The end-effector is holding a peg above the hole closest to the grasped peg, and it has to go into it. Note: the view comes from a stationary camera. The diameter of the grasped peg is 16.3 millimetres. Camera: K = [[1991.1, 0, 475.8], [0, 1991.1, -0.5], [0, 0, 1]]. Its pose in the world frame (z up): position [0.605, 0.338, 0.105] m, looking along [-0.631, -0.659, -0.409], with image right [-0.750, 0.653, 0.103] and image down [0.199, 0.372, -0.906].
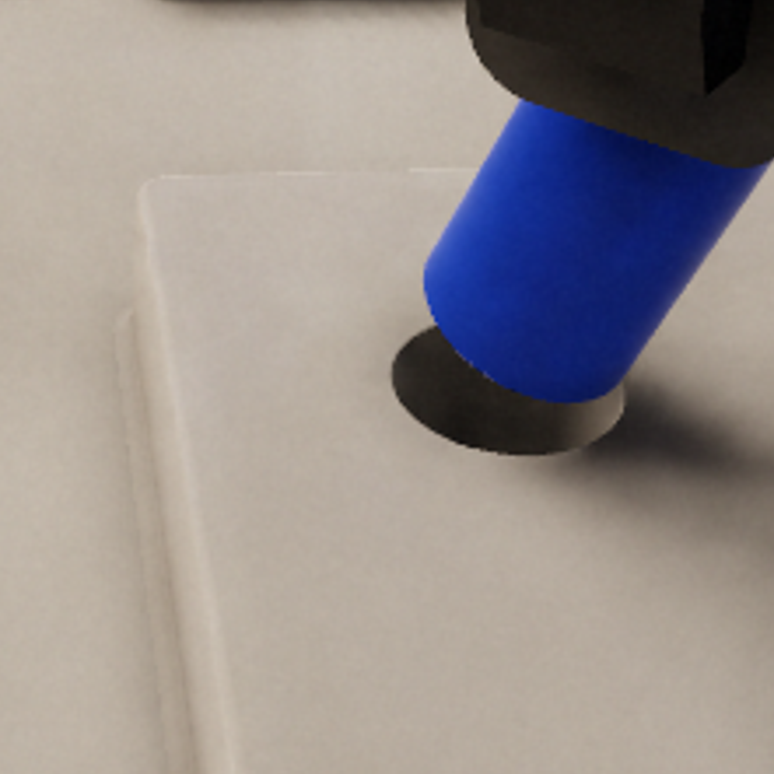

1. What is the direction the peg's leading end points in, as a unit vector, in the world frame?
[0.12, -0.34, -0.93]
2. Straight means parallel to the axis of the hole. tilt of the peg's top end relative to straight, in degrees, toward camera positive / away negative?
+8.7°
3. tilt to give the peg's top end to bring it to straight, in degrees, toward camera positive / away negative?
-8.7°
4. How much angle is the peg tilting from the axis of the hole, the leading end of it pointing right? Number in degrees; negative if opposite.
-19.2
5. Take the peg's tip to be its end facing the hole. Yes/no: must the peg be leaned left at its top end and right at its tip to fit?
yes
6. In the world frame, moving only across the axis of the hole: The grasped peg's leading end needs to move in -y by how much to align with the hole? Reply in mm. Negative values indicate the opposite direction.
0
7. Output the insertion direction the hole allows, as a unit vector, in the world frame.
[0.00, 0.00, -1.00]
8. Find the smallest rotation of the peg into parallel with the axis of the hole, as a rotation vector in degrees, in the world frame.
[20, 7, 0]
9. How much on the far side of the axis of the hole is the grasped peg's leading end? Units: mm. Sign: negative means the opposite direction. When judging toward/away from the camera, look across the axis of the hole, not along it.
0
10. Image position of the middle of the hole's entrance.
[508, 381]
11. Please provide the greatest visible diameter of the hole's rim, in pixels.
230 px
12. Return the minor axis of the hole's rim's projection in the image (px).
133 px
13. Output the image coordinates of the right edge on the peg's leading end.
[627, 359]
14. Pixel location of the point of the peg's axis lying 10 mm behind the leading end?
[586, 221]
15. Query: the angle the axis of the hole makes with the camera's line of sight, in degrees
55.2°
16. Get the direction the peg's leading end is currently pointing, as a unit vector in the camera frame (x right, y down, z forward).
[-0.41, 0.75, 0.53]
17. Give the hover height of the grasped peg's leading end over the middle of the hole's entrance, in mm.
6 mm
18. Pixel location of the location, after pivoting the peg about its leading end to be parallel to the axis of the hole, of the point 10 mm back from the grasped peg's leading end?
[541, 196]
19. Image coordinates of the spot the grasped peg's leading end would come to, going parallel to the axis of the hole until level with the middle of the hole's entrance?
[516, 382]
